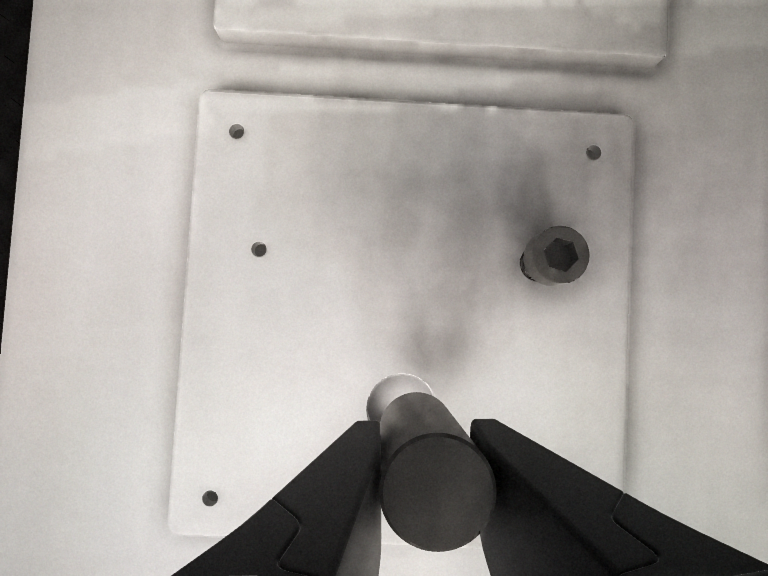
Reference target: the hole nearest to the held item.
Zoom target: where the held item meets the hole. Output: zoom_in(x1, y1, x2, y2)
zoom_in(310, 290, 510, 490)
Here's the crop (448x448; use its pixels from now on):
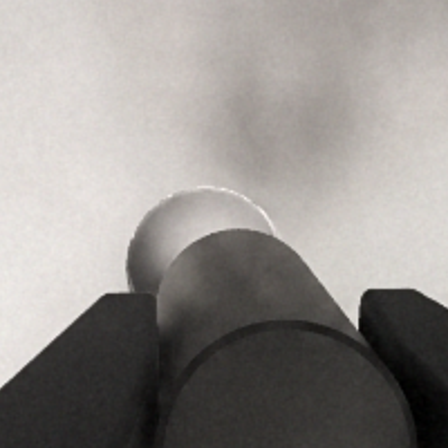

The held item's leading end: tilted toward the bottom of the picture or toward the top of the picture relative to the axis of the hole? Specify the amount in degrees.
0 degrees

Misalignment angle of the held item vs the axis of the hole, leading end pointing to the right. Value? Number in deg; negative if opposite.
1

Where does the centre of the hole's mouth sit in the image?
[205, 266]

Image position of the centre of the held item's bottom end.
[238, 311]

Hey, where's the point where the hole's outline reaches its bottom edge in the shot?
[206, 347]

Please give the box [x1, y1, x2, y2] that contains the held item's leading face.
[155, 228, 321, 395]

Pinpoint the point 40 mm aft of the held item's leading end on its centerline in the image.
[274, 416]

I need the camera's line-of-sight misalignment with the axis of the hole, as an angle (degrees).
8 degrees

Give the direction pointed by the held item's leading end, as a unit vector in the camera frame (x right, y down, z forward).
[-0.01, 0.06, 1.00]

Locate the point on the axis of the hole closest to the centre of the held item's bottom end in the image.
[214, 290]

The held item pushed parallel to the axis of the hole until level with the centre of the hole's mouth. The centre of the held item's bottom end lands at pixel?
[226, 285]
